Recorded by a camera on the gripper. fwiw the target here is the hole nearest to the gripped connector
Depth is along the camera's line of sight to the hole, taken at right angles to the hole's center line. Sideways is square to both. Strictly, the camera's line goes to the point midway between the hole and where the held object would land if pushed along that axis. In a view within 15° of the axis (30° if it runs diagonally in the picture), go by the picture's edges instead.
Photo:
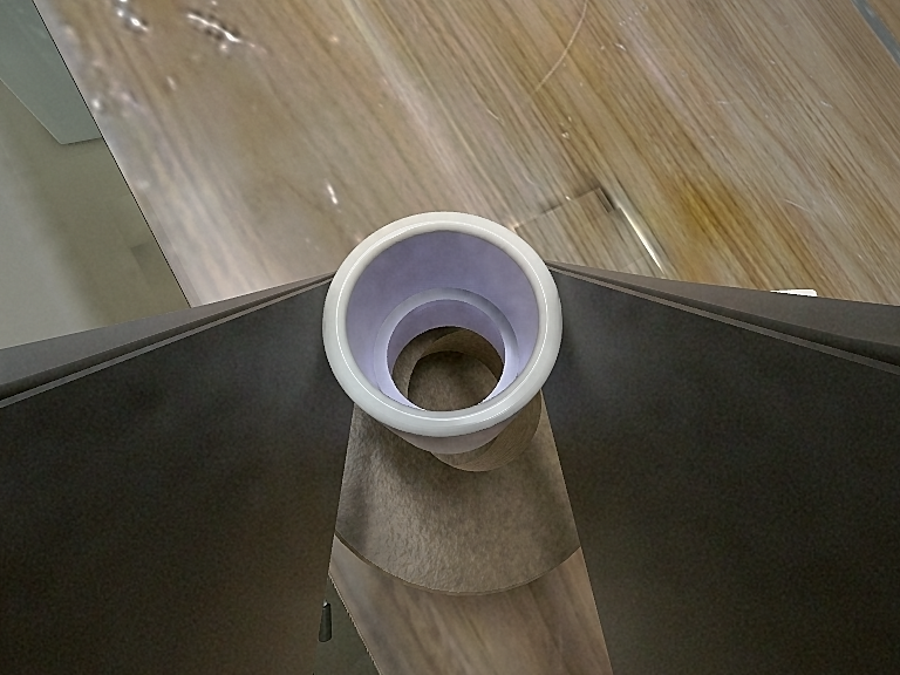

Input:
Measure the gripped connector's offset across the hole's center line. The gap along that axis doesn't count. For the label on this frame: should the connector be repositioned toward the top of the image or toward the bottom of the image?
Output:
Bottom
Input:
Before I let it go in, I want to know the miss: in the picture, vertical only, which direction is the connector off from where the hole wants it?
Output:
Up
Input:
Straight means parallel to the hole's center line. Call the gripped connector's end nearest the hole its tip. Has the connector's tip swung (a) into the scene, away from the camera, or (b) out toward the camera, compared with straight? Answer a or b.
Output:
a
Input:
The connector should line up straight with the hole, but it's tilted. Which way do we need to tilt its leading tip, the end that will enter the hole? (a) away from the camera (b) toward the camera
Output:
b
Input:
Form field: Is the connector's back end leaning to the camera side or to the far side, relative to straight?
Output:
The back end leans 12° to the camera side.
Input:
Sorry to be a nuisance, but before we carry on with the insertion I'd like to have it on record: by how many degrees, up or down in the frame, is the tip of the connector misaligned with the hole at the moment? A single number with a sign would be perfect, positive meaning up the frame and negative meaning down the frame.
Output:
-10°
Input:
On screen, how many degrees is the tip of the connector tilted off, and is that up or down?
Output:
10°, down
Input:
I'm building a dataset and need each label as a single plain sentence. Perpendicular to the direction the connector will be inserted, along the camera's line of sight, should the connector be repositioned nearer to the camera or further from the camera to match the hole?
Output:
It should be repositioned further from the camera.
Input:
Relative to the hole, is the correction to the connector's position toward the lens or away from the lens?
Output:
Away from the lens
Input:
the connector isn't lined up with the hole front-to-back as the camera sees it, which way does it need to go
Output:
back, away from the camera
